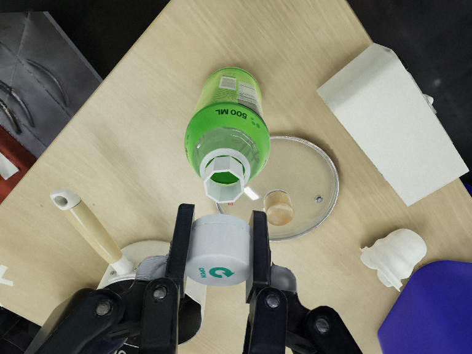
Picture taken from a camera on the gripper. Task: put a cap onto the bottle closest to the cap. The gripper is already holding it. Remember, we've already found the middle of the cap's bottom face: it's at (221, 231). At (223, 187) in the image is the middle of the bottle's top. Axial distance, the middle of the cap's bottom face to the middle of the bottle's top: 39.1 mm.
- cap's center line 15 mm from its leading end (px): (218, 260)
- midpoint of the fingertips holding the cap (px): (222, 217)
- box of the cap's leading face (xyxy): [189, 213, 252, 247]
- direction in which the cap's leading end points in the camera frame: [0.04, -0.72, 0.69]
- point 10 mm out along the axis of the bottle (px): (223, 196)
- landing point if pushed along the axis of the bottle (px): (224, 188)
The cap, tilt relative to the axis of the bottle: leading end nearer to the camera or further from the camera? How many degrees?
nearer, 17°
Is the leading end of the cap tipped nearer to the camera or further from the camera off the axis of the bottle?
nearer
